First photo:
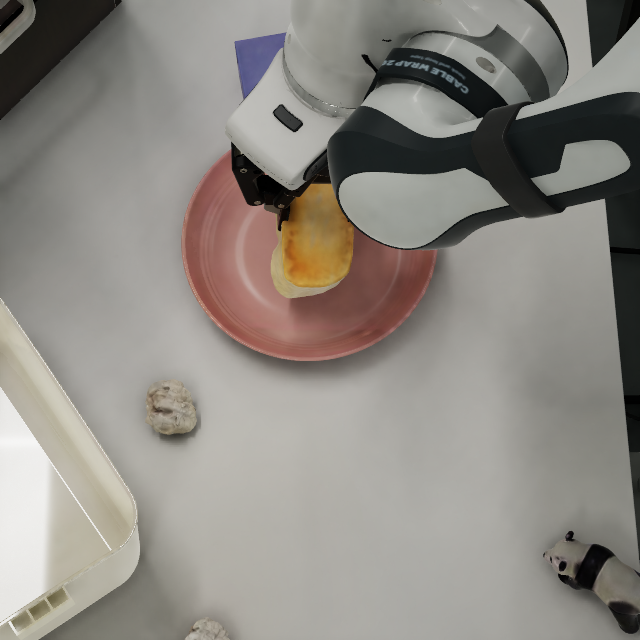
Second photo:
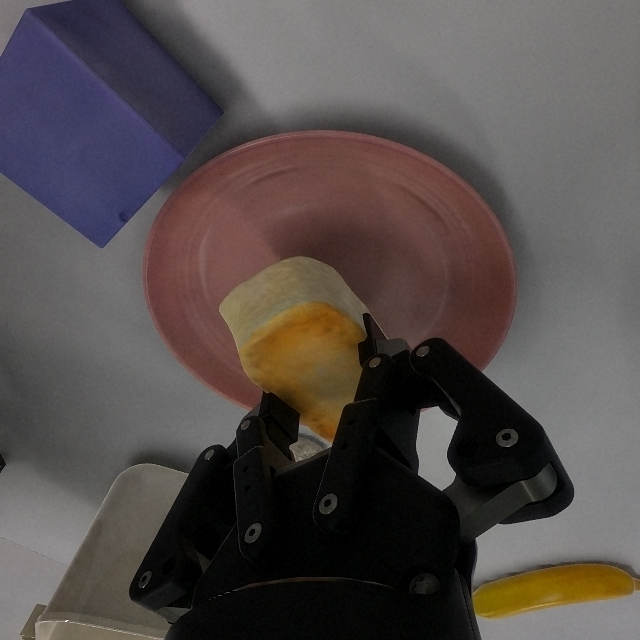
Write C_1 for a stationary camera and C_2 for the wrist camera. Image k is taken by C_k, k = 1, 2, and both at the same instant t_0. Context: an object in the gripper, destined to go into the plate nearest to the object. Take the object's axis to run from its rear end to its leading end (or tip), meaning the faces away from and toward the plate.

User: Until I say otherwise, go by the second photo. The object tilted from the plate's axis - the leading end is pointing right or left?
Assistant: Left
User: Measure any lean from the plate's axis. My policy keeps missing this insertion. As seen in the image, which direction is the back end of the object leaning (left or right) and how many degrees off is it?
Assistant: Right, 13 degrees
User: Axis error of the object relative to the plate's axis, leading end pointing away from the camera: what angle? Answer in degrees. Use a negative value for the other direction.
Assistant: -1
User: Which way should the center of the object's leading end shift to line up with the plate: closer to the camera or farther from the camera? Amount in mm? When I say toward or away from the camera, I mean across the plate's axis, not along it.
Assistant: Farther, 1.0 mm
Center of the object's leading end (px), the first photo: (308, 229)
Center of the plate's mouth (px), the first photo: (309, 239)
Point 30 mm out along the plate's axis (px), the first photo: (308, 224)
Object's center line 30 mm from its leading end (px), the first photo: (314, 220)
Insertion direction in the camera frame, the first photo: [0.03, 0.34, 0.94]
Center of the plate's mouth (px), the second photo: (325, 319)
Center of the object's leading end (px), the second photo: (322, 338)
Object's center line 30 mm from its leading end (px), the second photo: (332, 383)
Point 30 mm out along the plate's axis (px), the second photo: (321, 359)
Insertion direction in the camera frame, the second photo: [0.07, -0.65, 0.76]
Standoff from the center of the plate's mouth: 16.2 mm
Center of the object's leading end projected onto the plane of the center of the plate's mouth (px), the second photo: (324, 318)
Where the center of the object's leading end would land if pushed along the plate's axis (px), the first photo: (309, 237)
